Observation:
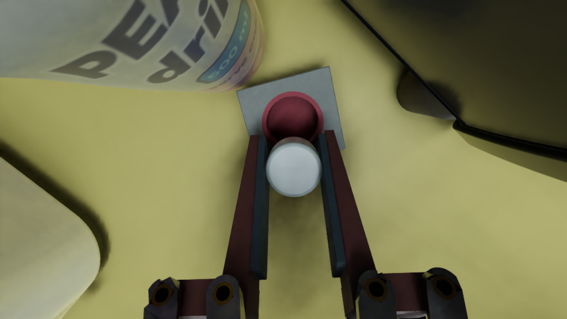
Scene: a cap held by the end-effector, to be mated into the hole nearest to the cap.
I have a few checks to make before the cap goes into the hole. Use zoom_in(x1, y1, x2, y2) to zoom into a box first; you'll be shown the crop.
zoom_in(210, 50, 420, 260)
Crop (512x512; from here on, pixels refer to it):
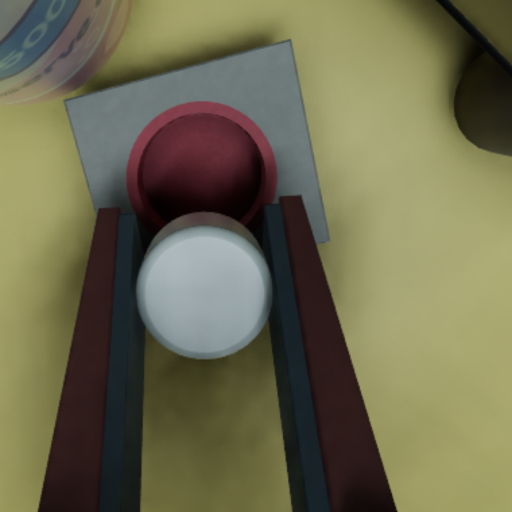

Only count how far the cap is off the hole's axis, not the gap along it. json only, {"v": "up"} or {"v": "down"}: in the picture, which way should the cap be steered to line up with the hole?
{"v": "up"}

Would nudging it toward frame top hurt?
No

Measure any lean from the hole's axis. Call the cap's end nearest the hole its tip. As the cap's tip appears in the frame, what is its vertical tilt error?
Tip tilted down

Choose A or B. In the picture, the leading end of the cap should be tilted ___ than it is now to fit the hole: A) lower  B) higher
B
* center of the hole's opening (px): [201, 179]
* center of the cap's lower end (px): [204, 272]
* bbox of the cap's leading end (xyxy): [143, 211, 265, 330]
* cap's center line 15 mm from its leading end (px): [204, 289]
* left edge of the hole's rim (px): [137, 179]
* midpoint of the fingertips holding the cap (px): [201, 244]
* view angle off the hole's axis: 5°
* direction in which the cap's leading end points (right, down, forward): [0.04, -0.20, 0.98]
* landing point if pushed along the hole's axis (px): [204, 255]
